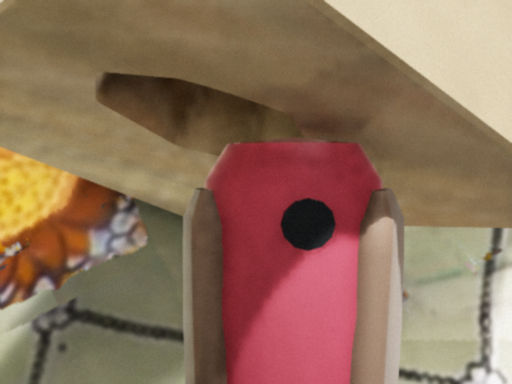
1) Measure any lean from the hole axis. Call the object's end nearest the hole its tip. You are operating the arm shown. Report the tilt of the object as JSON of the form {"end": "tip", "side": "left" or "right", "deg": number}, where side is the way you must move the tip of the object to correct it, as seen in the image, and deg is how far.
{"end": "tip", "side": "right", "deg": 14.7}
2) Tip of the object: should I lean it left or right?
Right.
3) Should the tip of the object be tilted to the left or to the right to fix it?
The tip should be tilted to the right.
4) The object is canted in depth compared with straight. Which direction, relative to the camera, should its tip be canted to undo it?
Away from the camera
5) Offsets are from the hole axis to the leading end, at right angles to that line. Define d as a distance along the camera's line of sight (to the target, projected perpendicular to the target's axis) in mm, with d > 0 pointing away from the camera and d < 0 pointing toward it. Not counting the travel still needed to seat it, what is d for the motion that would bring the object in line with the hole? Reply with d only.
15.9
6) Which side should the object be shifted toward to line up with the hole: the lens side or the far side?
the far side
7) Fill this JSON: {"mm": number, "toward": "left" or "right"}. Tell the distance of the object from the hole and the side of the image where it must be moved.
{"mm": 13.7, "toward": "left"}
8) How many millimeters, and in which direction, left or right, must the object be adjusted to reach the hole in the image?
13.7 mm, left
